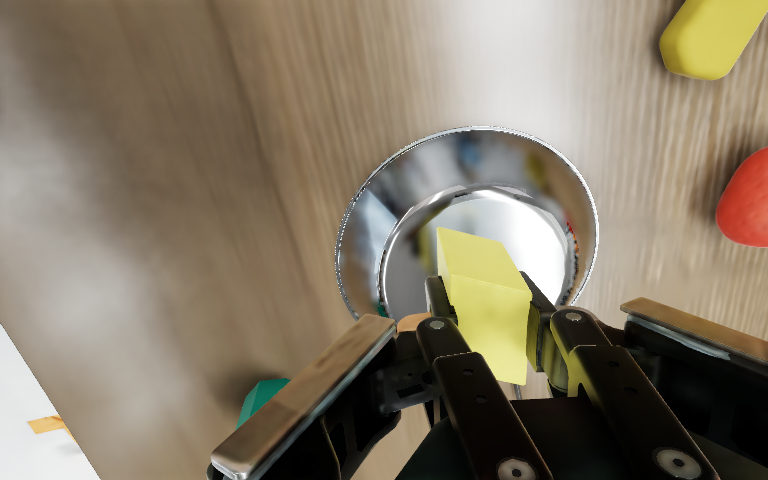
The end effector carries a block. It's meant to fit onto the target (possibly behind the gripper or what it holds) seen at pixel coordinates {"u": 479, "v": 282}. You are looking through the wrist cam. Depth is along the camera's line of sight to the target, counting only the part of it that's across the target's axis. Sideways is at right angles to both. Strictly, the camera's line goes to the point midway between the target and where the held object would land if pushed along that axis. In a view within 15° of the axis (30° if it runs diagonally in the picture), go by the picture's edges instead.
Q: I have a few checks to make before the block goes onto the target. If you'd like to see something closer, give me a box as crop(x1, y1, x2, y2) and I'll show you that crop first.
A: crop(180, 70, 580, 470)
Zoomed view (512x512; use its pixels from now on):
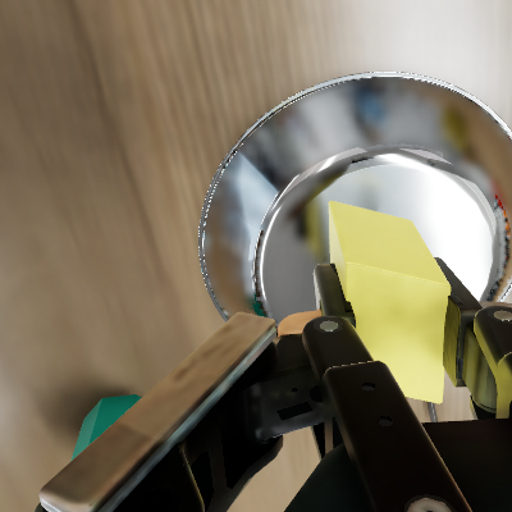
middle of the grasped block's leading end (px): (370, 263)
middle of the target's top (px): (383, 272)
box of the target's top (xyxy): [259, 153, 506, 370]
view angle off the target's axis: 34°
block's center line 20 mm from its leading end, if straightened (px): (386, 295)
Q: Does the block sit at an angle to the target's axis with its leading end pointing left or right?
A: right
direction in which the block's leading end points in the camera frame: [0.01, -0.42, 0.91]
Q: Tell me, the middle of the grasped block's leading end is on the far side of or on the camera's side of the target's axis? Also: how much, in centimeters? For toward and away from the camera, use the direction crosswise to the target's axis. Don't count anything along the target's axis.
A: 1.54 cm to the camera's side
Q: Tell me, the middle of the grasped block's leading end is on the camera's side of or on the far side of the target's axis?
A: camera's side
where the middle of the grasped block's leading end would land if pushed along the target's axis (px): (360, 243)
